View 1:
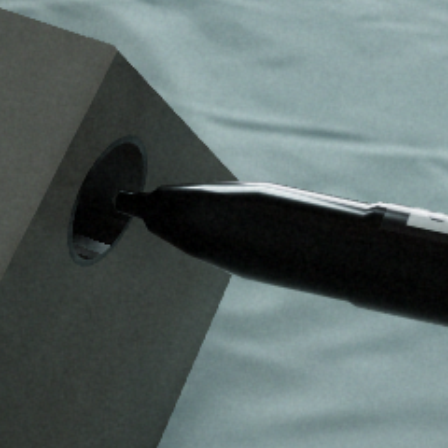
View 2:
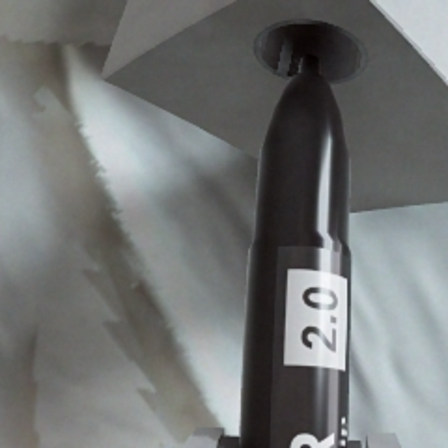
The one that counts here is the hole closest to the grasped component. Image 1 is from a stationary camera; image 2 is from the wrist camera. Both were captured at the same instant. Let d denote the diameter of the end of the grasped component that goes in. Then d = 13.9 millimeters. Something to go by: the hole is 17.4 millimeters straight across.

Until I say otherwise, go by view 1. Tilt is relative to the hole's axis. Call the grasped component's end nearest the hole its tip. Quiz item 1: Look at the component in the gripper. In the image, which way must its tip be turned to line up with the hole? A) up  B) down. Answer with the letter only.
A
